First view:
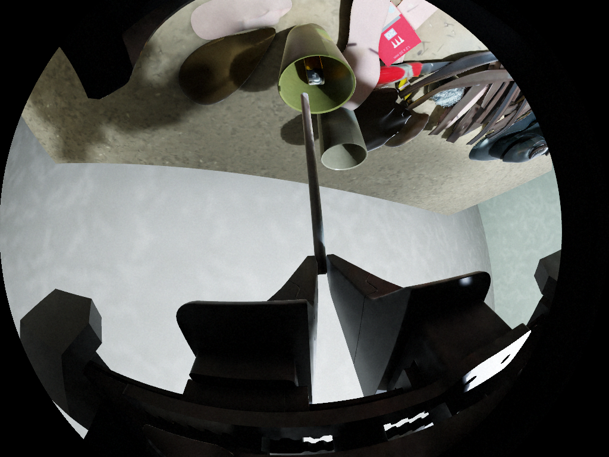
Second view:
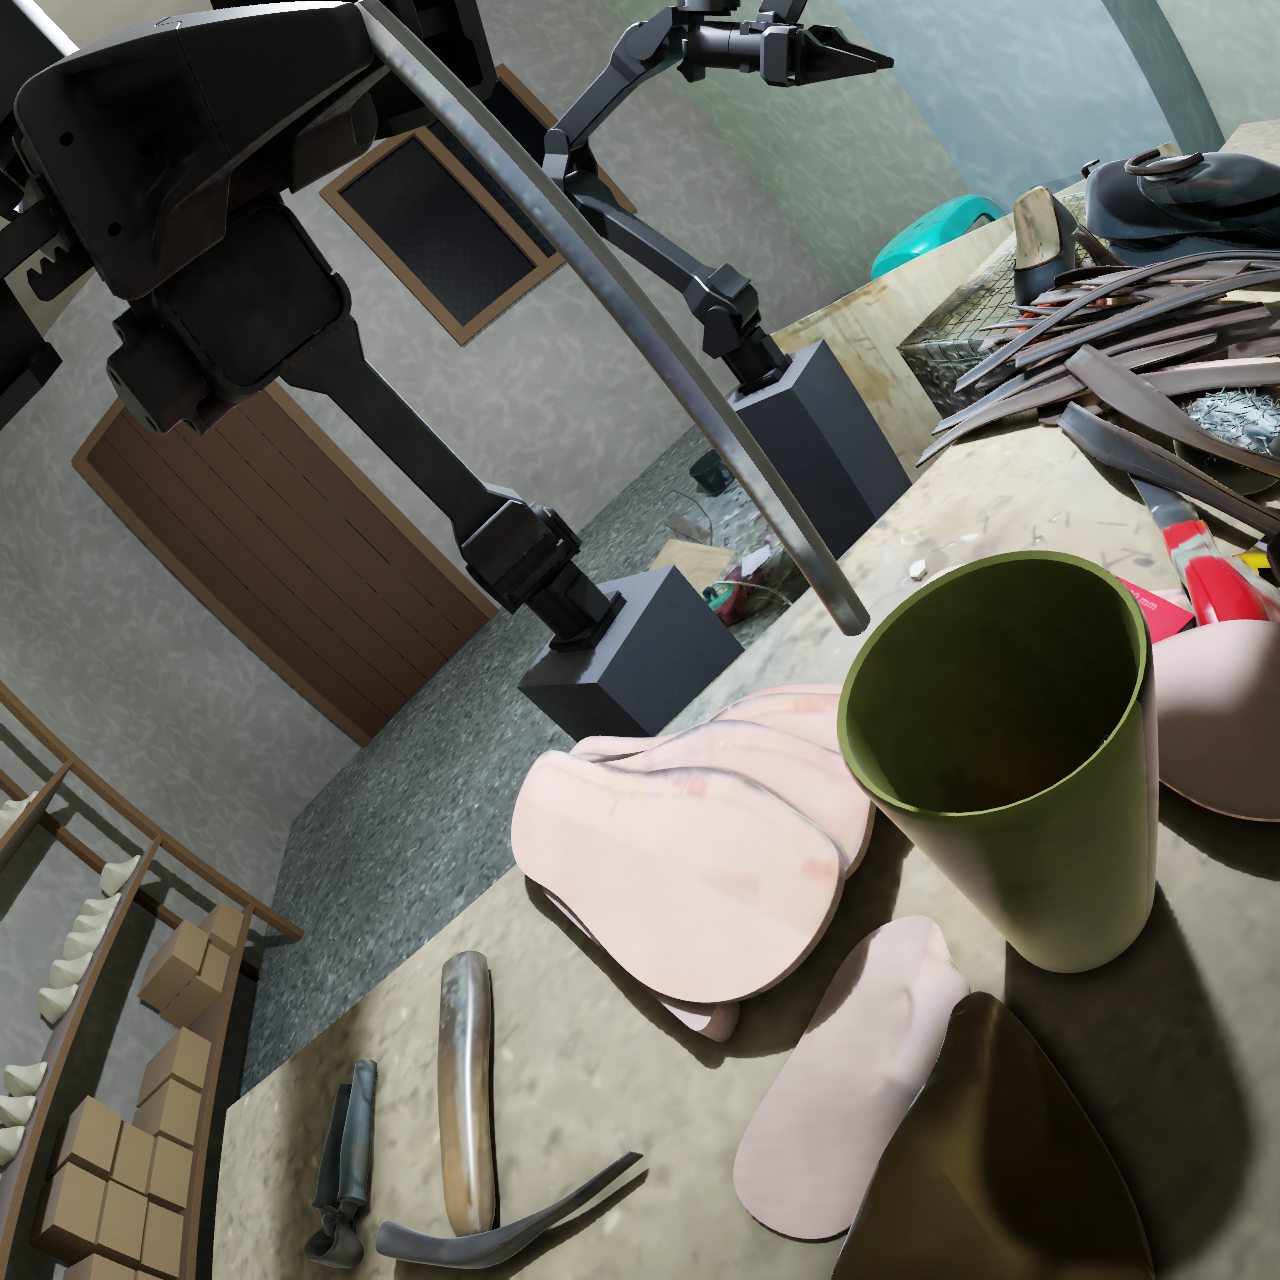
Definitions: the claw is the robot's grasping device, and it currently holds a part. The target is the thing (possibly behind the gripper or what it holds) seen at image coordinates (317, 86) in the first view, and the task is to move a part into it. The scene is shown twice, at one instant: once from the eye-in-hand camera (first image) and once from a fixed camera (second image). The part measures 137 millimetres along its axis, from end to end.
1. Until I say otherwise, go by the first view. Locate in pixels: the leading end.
(304, 94)
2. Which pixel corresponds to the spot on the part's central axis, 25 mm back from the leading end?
(306, 114)
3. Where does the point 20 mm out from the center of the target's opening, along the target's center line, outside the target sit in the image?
(319, 99)
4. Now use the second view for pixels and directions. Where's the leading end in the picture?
(858, 627)
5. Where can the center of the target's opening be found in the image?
(984, 667)
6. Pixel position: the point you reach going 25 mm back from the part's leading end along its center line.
(792, 527)
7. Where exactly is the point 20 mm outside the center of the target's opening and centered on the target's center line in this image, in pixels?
(951, 601)
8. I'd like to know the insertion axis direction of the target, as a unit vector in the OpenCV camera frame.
[0.62, 0.66, 0.43]
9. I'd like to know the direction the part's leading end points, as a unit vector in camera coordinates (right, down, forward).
[0.60, 0.67, 0.44]
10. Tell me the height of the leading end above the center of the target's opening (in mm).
28.6
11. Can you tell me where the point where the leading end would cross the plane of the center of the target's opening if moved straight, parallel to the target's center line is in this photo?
(915, 718)
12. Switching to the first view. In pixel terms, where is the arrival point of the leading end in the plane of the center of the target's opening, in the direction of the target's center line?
(302, 77)
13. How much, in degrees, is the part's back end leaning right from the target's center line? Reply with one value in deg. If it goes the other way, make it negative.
0
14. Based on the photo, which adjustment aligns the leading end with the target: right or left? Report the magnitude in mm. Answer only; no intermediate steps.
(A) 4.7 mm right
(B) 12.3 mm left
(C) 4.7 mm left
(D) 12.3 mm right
D
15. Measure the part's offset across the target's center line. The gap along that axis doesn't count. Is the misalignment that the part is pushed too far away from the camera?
No
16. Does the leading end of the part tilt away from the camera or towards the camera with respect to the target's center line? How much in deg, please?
1° towards
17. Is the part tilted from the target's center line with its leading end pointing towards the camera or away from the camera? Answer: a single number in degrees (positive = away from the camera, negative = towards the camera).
-1
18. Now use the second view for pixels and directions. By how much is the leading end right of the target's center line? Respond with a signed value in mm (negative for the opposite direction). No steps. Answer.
-18.4
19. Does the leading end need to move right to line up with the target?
yes
